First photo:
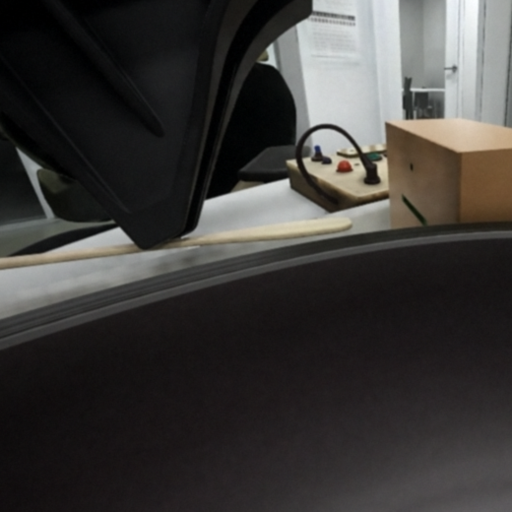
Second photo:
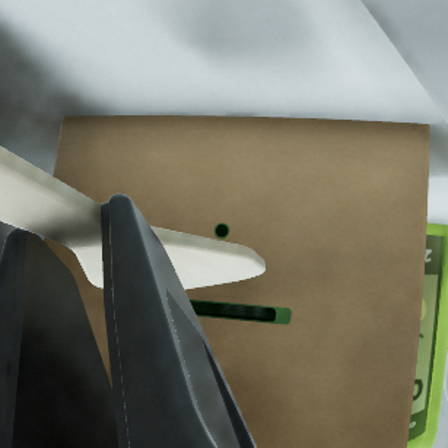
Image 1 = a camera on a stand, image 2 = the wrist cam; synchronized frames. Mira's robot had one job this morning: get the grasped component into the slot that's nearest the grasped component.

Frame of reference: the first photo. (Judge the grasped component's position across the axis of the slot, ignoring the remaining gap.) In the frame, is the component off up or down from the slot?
down

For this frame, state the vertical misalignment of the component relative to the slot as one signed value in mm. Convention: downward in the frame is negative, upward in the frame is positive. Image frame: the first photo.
-2 mm

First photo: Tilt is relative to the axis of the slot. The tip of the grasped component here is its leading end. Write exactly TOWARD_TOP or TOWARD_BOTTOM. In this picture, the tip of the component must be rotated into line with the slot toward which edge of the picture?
TOWARD_TOP

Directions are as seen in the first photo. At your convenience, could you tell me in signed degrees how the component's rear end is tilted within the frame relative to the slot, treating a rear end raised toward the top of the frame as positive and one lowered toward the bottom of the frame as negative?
+2°

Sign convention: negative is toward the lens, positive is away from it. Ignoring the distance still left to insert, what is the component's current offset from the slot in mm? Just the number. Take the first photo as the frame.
4

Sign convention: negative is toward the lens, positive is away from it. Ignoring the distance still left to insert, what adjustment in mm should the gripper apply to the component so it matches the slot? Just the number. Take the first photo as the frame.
-4

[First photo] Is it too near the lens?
No
